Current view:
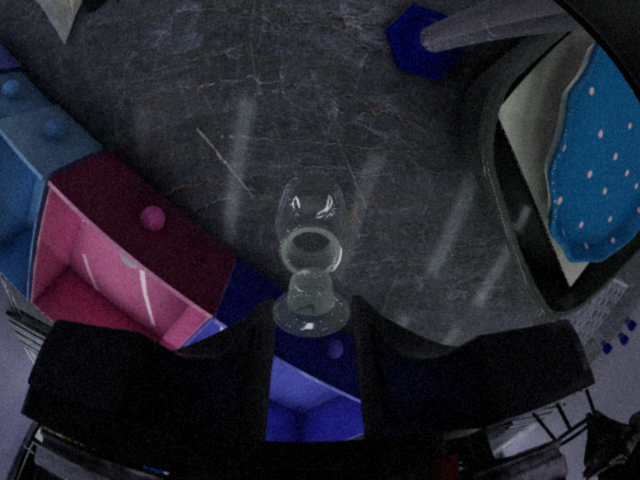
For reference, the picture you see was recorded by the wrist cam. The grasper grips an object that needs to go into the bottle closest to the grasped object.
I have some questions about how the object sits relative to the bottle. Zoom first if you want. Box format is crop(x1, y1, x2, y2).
crop(240, 200, 360, 320)
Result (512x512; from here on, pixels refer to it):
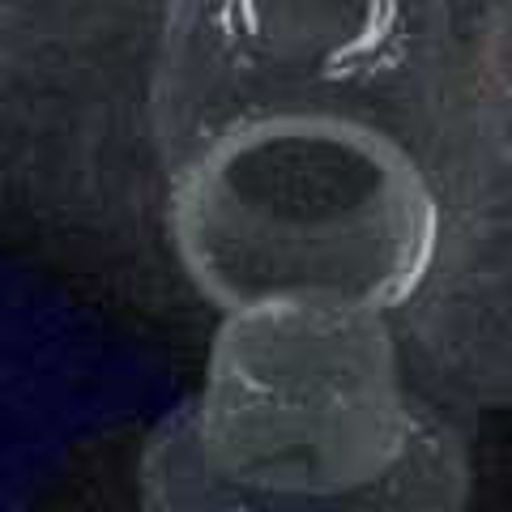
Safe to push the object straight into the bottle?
Not yet. Swing the object's tail end 9° nearer to the camera, pivoting on its leading end. Move the object 15 mm nearer to the camera. Then guide it straight in.
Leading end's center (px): (302, 349)
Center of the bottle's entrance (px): (303, 228)
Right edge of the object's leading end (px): (391, 349)
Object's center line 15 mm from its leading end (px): (303, 441)
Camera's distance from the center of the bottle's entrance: 15.4 cm
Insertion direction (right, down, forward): [-0.01, -0.48, 0.87]
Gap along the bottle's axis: 4 mm
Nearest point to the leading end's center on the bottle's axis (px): (302, 246)
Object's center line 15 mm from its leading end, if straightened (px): (301, 426)
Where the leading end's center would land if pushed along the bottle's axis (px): (303, 330)
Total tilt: 10°
